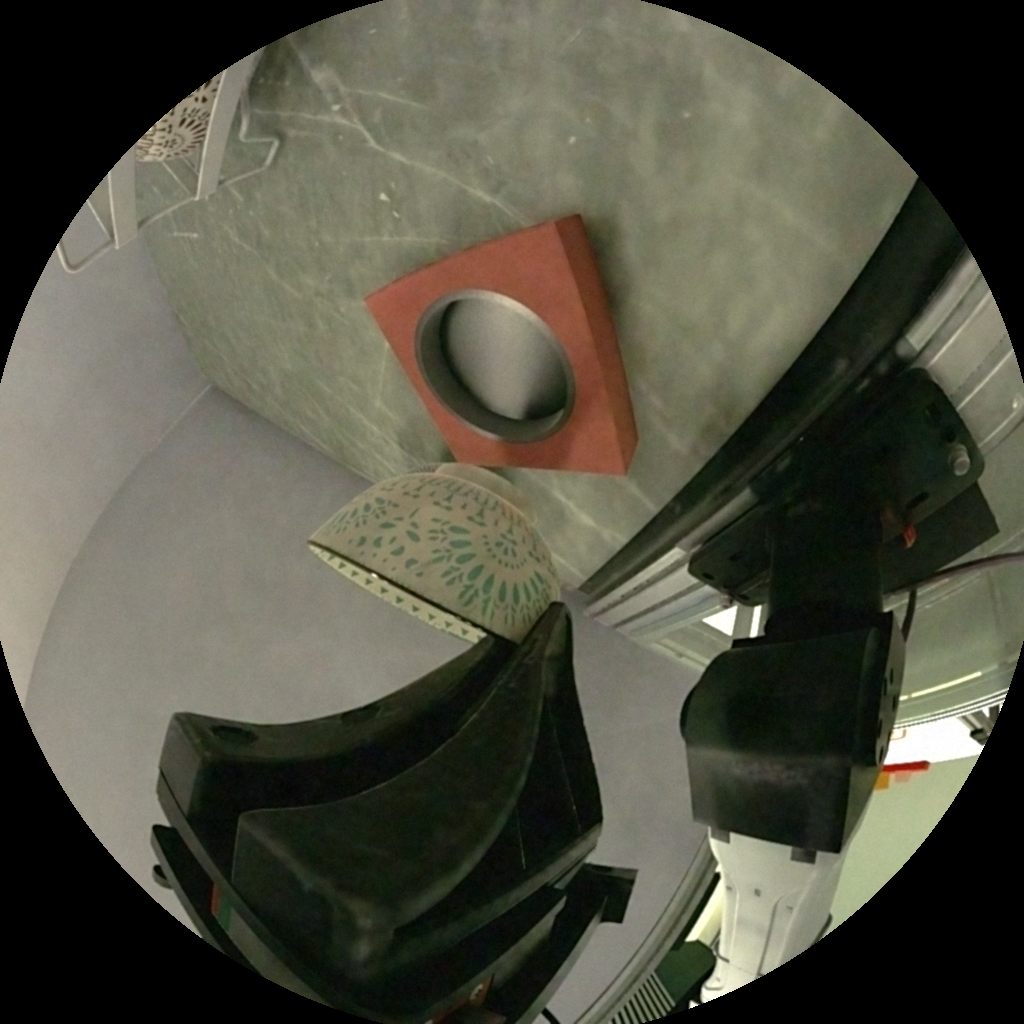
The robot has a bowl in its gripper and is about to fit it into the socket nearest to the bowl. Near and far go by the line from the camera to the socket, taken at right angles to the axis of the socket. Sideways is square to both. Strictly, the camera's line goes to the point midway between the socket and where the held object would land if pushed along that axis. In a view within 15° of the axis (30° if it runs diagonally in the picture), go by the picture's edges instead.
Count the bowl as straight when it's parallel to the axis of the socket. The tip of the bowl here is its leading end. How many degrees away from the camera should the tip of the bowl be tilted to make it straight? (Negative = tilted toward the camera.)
4°
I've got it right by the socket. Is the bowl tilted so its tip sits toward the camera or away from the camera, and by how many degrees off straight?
Tip toward the camera, 4°
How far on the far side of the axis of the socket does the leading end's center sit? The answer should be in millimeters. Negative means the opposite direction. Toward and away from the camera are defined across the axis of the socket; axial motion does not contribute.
24.5
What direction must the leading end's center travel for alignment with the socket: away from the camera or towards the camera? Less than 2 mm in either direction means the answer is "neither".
towards
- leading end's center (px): (485, 497)
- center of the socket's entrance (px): (487, 374)
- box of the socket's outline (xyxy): [420, 298, 567, 438]
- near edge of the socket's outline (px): (525, 317)
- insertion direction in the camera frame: [0.45, -0.75, 0.49]
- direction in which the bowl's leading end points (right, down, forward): [0.39, -0.82, 0.41]
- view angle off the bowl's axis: 66°
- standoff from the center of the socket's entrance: 41.0 mm
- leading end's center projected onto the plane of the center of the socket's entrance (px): (522, 442)
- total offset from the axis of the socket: 43.0 mm
